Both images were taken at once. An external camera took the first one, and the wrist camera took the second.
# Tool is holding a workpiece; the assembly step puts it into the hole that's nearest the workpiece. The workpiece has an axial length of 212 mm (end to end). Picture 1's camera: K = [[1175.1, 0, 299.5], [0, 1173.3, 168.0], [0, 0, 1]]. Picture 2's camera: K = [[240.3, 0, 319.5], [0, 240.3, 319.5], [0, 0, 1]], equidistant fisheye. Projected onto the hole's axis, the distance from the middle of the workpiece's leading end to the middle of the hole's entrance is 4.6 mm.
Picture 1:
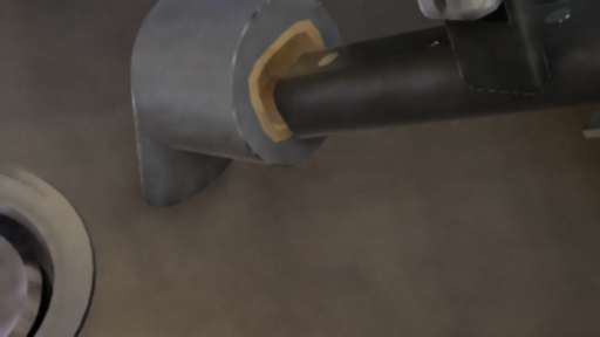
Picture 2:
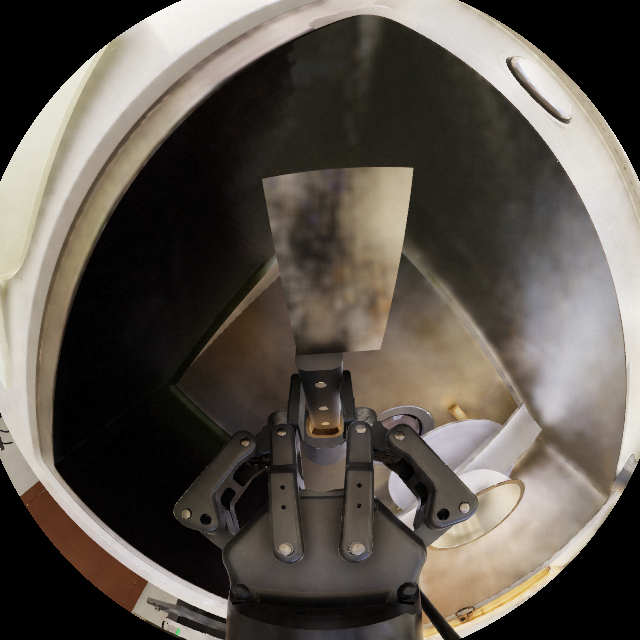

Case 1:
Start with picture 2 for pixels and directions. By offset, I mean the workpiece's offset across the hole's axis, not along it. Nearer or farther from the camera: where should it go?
nearer
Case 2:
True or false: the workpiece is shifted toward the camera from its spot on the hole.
False
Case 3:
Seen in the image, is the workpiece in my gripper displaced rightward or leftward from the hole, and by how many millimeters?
Rightward, 1.6 mm
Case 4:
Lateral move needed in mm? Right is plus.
-1.6 mm
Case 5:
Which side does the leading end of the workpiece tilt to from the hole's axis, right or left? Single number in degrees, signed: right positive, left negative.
1.3
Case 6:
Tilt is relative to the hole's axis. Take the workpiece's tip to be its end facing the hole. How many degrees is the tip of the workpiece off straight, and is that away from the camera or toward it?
14.1°, away from the camera
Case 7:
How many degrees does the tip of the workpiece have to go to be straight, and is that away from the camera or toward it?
14.1°, toward the camera
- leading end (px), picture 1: [305, 94]
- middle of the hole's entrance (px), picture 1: [291, 80]
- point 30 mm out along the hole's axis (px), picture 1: [370, 88]
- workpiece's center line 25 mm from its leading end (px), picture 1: [362, 85]
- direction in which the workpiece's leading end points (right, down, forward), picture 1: [-0.66, 0.06, 0.75]
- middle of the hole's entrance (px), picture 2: [324, 424]
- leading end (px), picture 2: [325, 419]
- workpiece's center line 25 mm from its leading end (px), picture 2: [324, 410]
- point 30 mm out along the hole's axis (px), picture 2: [323, 407]
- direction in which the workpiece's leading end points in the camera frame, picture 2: [0.06, 0.66, 0.75]
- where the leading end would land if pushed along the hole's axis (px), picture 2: [326, 421]
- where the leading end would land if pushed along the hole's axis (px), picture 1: [293, 93]
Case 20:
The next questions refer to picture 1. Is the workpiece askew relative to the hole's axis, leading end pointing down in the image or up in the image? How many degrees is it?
11.0° down
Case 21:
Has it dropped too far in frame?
Yes
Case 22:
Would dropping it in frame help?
No
